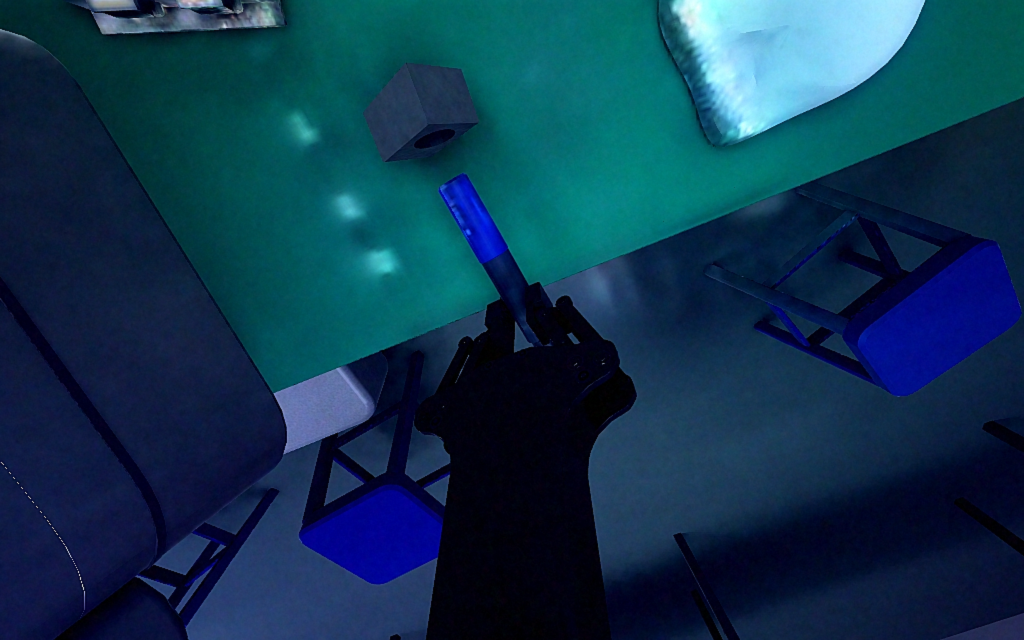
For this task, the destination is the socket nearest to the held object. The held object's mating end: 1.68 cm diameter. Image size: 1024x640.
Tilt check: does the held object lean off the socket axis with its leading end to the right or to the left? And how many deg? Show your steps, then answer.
Leading end at [451, 180]
50 mm back along its center line: [501, 267]
If it were straight, that would be at [486, 275]
The difference has a component of 16.8 px to the right
At about 1.87 px/mm, that's 16.8 / 1.87 = 9.0 mm
Its rear end leans asin(9.0 / 50) = 10° that way, so its leading end points to the left
=> left, 10°
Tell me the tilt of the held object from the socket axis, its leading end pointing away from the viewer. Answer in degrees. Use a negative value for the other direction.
-6
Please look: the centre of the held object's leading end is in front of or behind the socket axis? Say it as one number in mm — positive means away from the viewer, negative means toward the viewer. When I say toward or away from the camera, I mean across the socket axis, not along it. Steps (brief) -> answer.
Leading end at [451, 180], socket at [434, 139]
Gap along the axis ≈ 19.4 mm
Pushed straight in, it lands at [436, 140]
Its miss has a component of 1.3 px away from the viewer
Scale that way ≈ 0.64 px/mm
Offset = 1.3 / 0.64 = 2.0 mm
=> 2.0
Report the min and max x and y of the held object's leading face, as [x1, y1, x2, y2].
[436, 171, 465, 189]
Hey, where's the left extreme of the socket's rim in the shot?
[414, 146]
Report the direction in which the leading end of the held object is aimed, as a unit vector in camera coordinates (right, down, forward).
[-0.49, -0.81, -0.33]
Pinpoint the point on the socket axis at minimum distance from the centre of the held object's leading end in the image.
[450, 180]
